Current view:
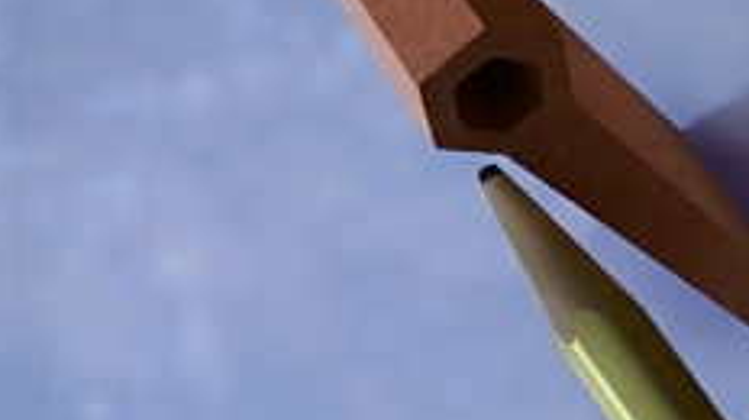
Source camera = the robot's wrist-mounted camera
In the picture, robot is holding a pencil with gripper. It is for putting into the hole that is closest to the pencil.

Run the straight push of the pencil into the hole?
Not yet. Tilt the pencil's rear end 2° left and 19° towards the camera, pivoting on its leading end. Shift the pencil 4.4 mm right and 3.5 mm away from the camera. Then slide it straight in.
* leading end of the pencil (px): [484, 166]
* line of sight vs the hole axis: 45°
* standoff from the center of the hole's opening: 9.5 mm
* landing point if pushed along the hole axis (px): [436, 93]
